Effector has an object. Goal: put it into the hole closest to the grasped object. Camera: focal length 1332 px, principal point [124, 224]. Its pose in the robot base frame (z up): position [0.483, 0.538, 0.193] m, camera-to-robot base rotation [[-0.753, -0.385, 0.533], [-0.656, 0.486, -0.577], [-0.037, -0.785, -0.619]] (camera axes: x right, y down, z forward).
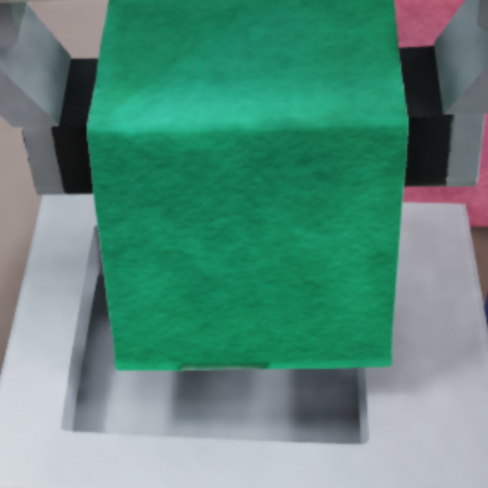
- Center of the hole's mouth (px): [219, 323]
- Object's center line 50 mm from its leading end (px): [236, 30]
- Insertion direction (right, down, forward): [0.04, 0.78, 0.62]
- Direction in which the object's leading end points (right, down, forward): [0.11, 0.77, 0.63]
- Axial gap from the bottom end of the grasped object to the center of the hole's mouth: 8.0 mm
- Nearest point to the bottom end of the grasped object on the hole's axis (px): [219, 290]
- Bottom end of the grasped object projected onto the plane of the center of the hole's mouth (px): [251, 299]
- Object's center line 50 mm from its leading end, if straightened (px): [259, 25]

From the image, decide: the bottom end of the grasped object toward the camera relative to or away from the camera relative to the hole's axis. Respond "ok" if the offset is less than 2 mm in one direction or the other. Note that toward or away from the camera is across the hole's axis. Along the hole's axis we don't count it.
Away

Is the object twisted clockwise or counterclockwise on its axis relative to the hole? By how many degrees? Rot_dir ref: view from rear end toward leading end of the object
0 degrees

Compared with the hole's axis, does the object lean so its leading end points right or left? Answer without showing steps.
Right

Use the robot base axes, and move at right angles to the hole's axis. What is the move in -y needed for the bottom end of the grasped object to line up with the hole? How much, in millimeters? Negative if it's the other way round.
-8.9

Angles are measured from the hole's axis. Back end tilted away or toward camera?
toward

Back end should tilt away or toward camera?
away

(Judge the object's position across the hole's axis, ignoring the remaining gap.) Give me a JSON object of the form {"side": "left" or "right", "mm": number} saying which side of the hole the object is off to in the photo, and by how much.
{"side": "right", "mm": 5.9}

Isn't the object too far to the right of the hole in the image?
Yes

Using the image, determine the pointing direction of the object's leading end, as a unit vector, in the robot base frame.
[-0.04, -0.07, -1.00]

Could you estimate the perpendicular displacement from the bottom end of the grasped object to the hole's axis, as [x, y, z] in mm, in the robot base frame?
[0.7, 8.9, 0.0]

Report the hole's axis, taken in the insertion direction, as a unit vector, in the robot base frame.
[0.00, 0.00, -1.00]
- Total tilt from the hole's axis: 5 degrees
